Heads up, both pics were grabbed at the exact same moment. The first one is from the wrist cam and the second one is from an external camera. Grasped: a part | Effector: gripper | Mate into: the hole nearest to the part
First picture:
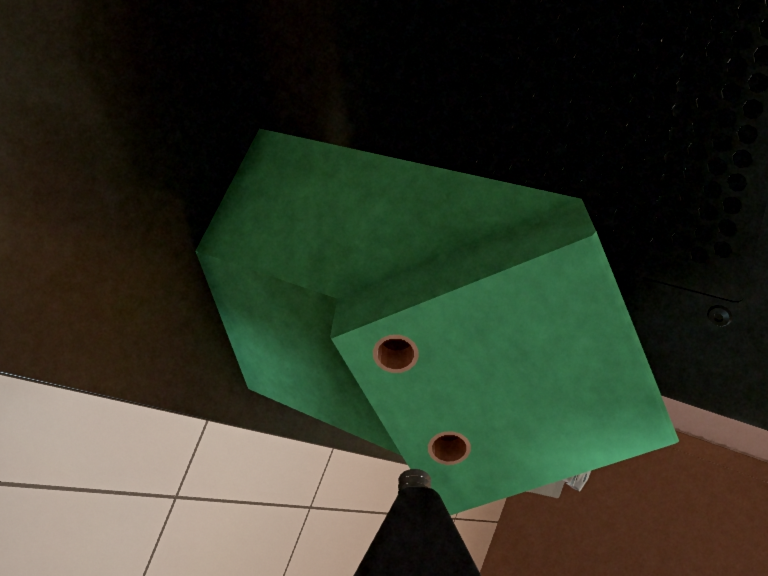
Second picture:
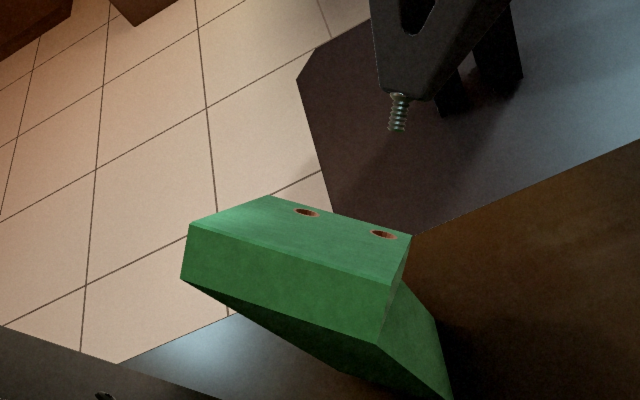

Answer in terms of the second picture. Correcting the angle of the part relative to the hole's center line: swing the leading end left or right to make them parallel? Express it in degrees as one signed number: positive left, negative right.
3

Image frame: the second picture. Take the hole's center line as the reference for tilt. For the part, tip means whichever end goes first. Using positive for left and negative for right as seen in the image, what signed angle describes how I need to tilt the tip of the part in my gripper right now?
3°

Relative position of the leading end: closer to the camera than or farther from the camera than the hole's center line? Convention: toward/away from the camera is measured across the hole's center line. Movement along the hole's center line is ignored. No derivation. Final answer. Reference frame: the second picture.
closer

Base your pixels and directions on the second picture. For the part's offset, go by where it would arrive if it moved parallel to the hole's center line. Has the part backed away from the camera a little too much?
No

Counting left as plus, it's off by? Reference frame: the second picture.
3.7 mm

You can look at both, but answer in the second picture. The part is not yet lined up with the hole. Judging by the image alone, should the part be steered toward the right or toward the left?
Toward the right

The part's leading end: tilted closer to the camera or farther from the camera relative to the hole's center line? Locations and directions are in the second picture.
closer
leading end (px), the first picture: (414, 477)
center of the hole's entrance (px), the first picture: (395, 354)
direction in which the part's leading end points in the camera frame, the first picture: [0.04, -0.54, 0.84]
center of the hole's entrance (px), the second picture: (383, 234)
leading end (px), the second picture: (395, 131)
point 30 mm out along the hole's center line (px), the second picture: (410, 129)
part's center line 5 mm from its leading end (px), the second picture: (399, 112)
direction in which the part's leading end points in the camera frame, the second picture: [-0.17, 0.97, 0.16]
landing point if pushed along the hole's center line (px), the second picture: (370, 232)
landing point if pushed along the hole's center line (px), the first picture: (416, 364)

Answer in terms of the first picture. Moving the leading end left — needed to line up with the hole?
yes

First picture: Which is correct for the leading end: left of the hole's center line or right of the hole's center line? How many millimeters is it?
3.7 mm right
